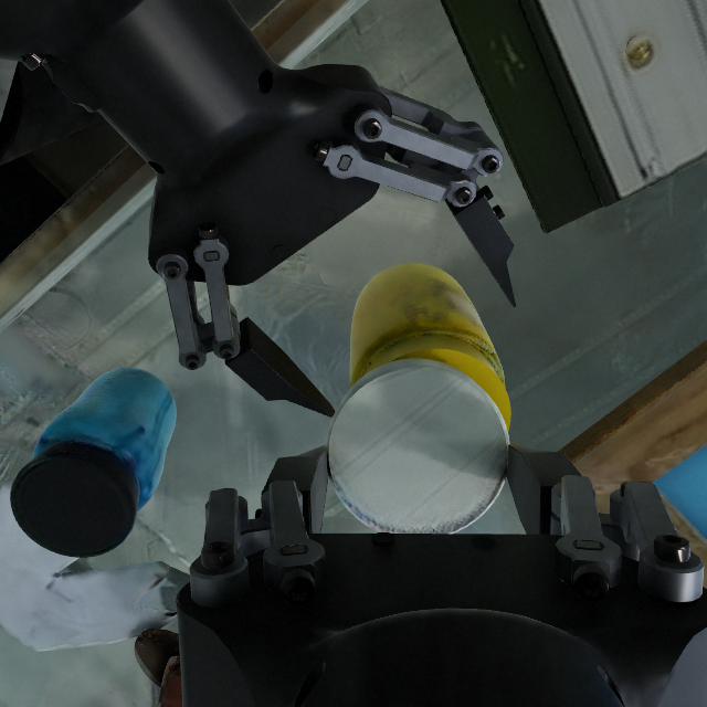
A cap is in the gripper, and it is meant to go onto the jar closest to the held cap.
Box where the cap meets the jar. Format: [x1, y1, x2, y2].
[250, 290, 560, 600]
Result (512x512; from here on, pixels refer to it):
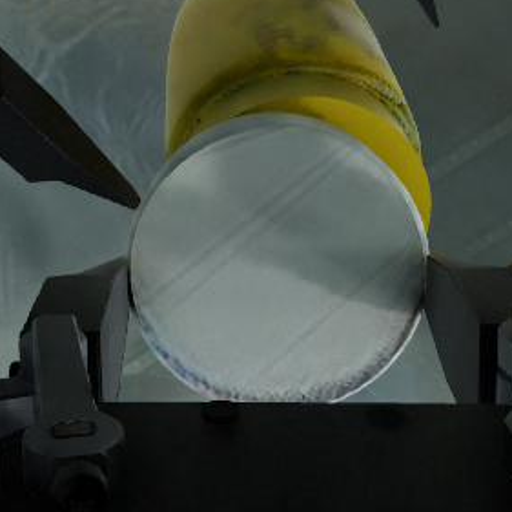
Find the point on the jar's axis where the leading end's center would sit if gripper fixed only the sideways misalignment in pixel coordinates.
(306, 230)
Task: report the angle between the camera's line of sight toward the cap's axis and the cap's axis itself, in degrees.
18
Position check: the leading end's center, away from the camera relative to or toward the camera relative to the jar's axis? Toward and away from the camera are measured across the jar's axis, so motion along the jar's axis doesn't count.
Away
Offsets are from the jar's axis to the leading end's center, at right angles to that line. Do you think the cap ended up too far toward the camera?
No
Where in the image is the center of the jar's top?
(302, 213)
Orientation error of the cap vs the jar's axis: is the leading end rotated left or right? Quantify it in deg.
0 deg
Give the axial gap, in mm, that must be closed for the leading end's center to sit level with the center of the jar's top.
7 mm
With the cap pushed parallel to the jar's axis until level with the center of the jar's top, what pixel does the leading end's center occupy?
(270, 230)
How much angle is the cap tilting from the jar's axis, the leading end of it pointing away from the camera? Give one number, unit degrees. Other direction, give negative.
13
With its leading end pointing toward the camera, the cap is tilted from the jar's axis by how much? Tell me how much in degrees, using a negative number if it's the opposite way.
-13
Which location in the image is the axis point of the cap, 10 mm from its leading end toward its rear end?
(274, 263)
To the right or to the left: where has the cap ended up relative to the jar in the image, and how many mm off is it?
To the left, 7 mm
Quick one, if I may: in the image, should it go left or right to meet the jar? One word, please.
right
